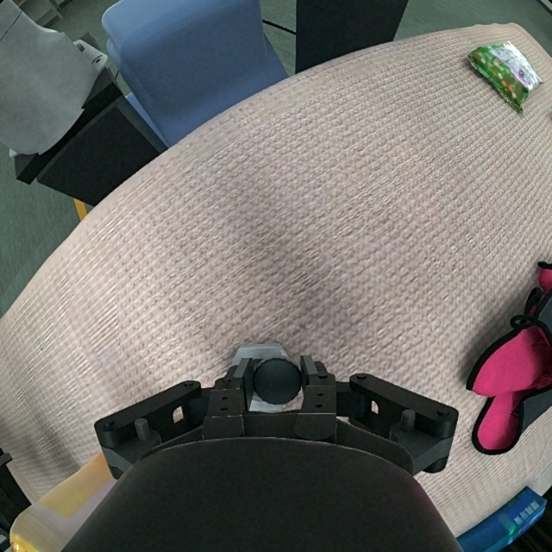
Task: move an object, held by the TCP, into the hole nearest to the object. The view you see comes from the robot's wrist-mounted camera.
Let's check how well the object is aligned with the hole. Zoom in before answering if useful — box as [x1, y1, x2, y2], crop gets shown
[200, 300, 360, 460]
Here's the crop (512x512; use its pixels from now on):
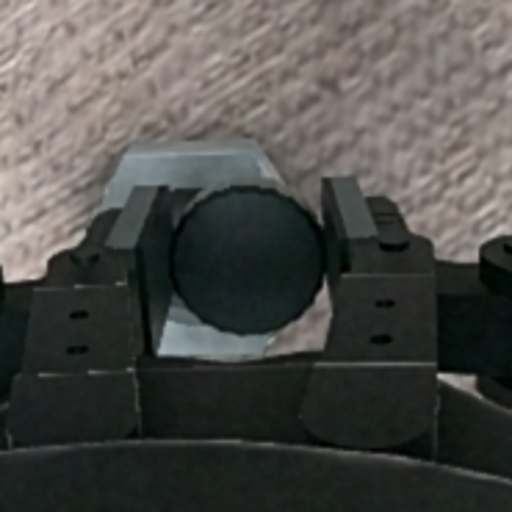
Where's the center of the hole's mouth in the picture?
(194, 259)
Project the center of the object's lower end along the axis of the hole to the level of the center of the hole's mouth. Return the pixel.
(252, 224)
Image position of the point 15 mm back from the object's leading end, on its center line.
(247, 263)
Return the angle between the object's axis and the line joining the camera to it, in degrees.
12°
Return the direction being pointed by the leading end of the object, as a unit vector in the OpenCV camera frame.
[0.03, 0.17, 0.99]
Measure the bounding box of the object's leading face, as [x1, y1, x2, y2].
[173, 174, 325, 318]
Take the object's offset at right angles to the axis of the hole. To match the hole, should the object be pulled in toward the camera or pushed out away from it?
Pushed out
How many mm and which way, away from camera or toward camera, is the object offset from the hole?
11.3 mm toward the camera.
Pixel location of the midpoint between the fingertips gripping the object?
(247, 238)
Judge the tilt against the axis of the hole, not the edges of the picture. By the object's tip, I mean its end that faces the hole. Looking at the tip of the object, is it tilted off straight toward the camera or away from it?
Away
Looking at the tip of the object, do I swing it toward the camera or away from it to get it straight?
Toward
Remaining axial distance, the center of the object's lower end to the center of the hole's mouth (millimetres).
16.8 mm
